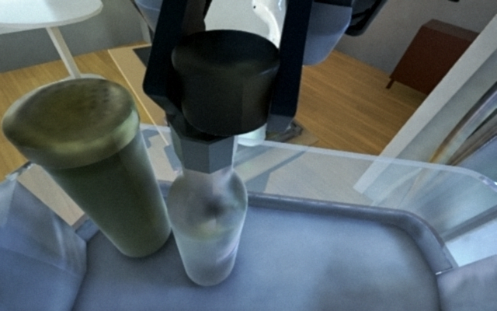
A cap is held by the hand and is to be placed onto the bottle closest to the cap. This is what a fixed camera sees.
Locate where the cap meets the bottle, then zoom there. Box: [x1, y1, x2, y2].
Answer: [100, 0, 320, 220]
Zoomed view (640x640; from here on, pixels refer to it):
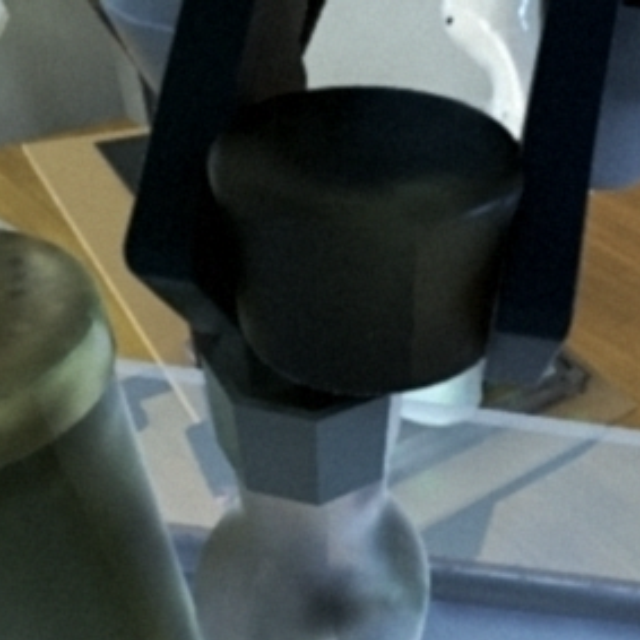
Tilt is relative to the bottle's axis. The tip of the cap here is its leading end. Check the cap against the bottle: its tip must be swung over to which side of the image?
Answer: Left
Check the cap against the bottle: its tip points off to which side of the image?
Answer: Right
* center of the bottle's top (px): (307, 346)
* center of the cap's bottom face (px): (374, 309)
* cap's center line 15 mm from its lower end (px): (374, 188)
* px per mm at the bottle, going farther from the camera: 5.2
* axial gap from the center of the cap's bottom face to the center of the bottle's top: 6.5 mm
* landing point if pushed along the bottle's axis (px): (371, 351)
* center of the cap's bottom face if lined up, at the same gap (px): (306, 304)
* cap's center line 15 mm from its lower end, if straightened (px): (383, 189)
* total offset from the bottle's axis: 8.0 mm
